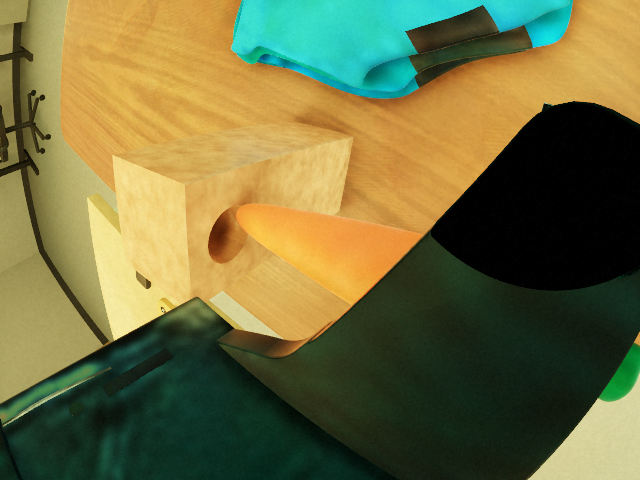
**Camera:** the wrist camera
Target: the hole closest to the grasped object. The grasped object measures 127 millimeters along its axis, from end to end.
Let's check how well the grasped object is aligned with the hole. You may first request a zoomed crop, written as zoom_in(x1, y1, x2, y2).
zoom_in(190, 100, 450, 360)
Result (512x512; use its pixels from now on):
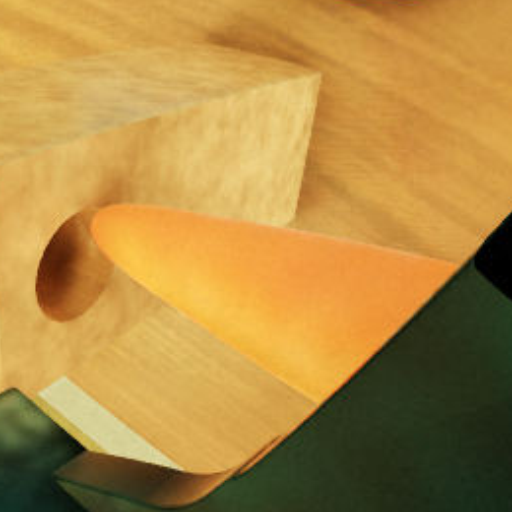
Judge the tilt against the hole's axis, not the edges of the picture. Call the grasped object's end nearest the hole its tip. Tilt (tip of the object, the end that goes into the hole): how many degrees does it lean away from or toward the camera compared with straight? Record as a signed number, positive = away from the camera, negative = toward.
-2.9°
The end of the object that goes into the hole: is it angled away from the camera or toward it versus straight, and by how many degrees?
Toward the camera, 2.9°
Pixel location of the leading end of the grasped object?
(95, 220)
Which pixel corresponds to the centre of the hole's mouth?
(79, 266)
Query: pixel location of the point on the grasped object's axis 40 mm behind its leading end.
(337, 320)
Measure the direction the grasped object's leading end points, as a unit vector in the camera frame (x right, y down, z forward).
[-0.88, -0.36, 0.31]
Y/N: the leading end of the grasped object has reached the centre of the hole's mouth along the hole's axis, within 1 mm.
Yes
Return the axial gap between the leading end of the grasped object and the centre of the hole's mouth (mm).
0 mm
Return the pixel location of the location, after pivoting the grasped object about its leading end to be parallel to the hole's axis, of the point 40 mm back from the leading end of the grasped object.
(333, 320)
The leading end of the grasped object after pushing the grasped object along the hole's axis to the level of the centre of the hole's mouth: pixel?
(95, 220)
